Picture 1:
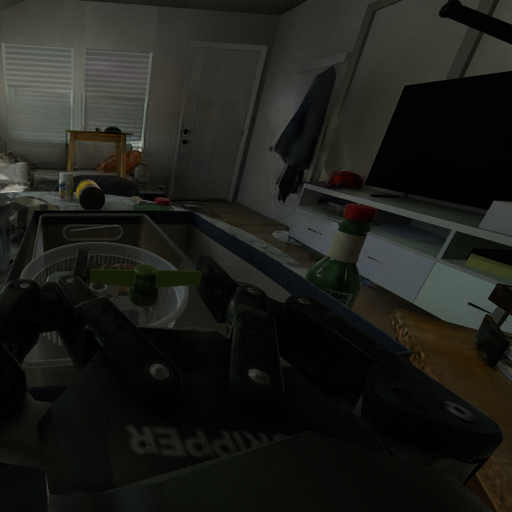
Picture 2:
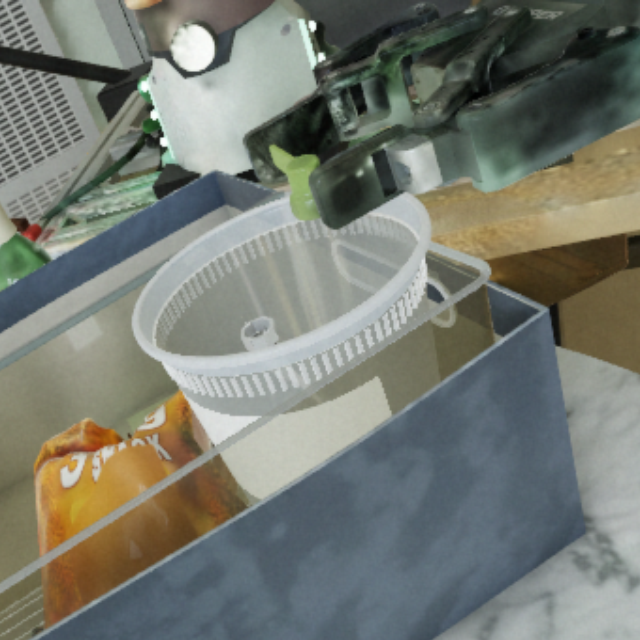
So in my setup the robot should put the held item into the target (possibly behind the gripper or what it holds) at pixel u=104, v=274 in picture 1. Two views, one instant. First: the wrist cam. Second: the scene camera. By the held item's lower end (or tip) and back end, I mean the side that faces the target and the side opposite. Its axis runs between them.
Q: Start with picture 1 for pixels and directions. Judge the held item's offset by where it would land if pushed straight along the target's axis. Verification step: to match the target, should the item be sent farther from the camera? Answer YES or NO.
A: YES
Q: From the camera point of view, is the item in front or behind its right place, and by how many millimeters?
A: In front, 25.5 mm
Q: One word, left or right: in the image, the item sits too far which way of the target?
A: right
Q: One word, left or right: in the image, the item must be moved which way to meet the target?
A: left
